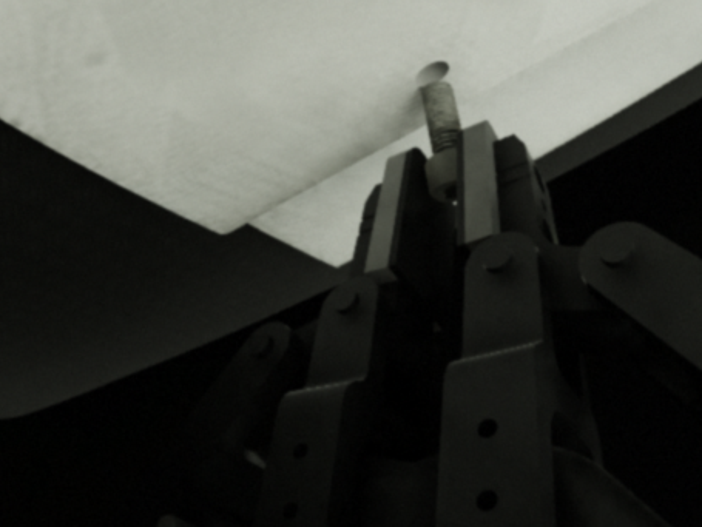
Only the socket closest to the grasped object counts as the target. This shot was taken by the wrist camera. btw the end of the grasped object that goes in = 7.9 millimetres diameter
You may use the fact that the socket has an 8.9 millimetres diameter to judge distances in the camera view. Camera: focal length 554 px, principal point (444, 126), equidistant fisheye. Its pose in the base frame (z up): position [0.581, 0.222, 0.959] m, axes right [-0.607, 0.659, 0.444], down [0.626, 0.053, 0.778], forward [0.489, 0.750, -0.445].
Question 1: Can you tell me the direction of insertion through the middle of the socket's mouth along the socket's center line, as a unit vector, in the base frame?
[0.00, 0.00, -1.00]
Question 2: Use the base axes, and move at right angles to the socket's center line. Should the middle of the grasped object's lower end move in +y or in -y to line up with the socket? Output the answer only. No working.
-y
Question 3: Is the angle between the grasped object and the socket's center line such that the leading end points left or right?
right
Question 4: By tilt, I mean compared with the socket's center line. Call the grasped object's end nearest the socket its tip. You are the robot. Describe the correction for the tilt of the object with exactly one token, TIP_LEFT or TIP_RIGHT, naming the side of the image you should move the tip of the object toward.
TIP_LEFT
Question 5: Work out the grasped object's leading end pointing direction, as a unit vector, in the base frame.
[-0.18, 0.22, -0.96]
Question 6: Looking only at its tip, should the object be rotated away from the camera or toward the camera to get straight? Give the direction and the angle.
Toward the camera, 5°
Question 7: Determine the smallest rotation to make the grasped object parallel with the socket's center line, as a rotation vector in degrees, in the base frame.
[-13, -11, 0]
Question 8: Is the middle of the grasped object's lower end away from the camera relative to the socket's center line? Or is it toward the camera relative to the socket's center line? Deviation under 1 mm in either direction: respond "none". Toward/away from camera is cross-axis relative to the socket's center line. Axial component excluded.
away
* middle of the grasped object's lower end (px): (436, 90)
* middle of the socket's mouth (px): (432, 74)
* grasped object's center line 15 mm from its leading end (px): (447, 142)
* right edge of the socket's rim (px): (448, 65)
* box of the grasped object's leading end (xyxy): [421, 80, 452, 99]
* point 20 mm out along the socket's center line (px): (470, 138)
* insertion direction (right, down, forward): [-0.44, -0.78, 0.45]
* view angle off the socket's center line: 58°
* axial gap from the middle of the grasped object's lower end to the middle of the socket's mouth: 2.6 mm
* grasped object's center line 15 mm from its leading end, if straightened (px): (464, 137)
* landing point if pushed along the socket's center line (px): (432, 82)
